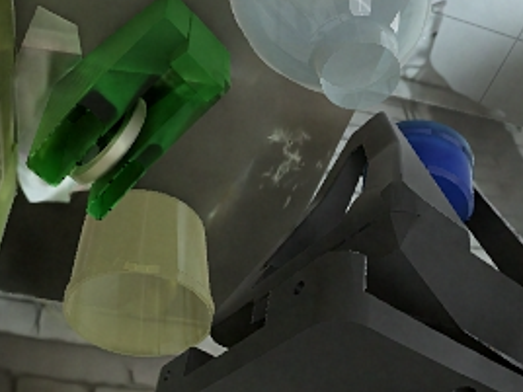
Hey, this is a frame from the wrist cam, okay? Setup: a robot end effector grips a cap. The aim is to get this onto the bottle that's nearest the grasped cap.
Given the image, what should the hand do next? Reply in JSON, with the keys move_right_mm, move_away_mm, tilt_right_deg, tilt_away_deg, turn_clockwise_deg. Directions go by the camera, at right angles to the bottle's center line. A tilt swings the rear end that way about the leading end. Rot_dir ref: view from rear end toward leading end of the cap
{"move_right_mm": -7.9, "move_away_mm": -22.5, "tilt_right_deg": 15, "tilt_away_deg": 5, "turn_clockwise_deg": 0}
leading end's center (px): (417, 163)
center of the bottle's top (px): (361, 77)
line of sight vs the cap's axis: 42.3°
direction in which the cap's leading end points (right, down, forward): [0.04, -0.65, 0.76]
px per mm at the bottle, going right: 3.1
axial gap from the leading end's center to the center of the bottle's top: 23 mm
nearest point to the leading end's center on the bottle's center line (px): (375, 120)
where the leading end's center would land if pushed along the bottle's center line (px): (401, 119)
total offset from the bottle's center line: 24 mm
